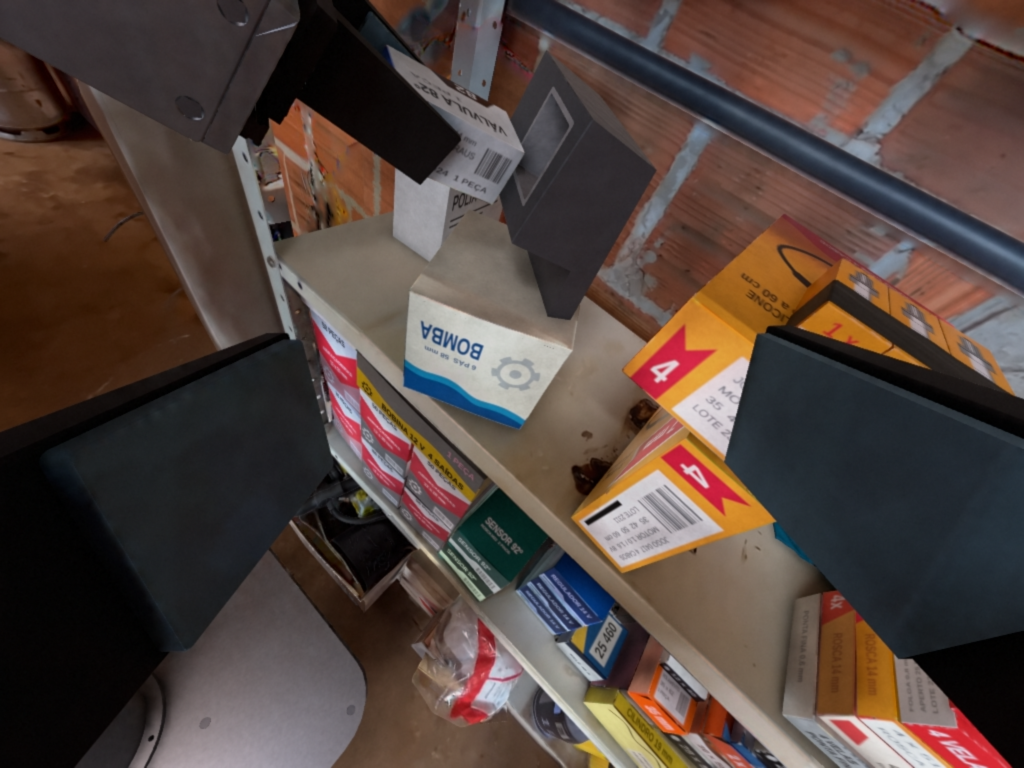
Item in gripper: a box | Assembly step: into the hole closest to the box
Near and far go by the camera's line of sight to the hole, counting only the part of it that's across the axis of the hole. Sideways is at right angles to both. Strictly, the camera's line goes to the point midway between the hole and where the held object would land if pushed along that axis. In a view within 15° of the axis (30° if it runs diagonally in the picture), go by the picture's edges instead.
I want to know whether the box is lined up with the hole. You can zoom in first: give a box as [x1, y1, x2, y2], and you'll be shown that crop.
[430, 30, 670, 270]
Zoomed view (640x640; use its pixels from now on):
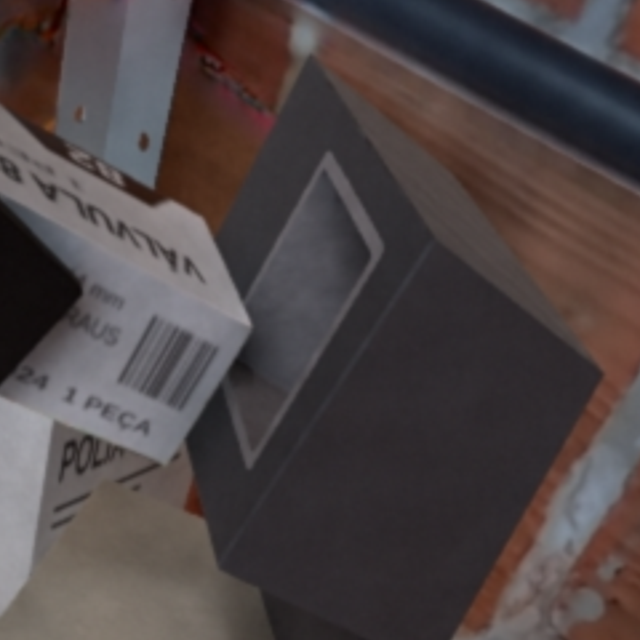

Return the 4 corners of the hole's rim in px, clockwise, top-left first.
[323, 167], [376, 257], [252, 453], [219, 352]

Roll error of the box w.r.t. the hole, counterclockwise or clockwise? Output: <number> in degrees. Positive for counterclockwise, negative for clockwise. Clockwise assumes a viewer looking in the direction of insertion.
-5

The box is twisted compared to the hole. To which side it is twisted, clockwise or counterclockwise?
Clockwise

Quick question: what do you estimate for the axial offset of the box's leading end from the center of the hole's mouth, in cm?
0.79

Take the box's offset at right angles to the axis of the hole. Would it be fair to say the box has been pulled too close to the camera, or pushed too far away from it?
pushed

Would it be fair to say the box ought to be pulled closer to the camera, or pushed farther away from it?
pulled

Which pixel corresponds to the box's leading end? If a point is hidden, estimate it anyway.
[185, 346]

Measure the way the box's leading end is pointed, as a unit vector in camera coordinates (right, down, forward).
[0.76, 0.00, 0.64]

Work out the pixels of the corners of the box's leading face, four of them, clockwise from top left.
[204, 217], [258, 332], [166, 468], [123, 357]

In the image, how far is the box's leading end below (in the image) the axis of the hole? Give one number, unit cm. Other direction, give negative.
1.53

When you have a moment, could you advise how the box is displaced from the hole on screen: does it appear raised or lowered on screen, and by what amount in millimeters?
Lowered, 15.3 mm

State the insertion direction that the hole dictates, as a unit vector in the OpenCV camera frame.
[0.83, 0.19, 0.52]

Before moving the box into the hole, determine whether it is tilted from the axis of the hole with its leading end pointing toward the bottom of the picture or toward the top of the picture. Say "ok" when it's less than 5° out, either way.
ok

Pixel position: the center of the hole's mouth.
[288, 311]

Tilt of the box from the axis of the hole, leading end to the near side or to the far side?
far side

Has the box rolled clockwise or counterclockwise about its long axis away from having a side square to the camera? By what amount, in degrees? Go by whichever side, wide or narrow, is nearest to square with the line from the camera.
24° clockwise
